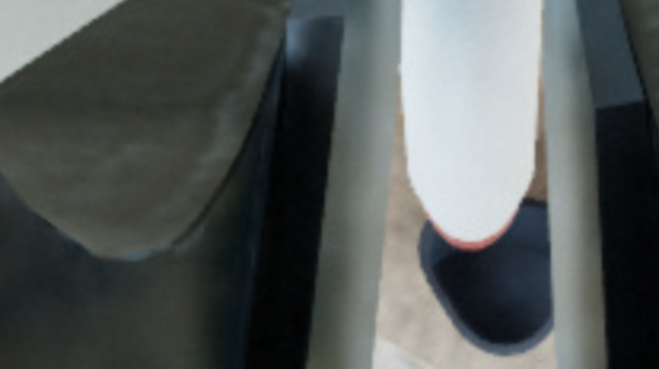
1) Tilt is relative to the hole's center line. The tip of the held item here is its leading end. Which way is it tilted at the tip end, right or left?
right
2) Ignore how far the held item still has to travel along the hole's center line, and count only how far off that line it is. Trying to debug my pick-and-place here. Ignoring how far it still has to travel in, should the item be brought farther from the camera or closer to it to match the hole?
Closer
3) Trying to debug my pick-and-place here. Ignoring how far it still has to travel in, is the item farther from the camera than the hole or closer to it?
Farther
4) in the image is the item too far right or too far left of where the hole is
too far left
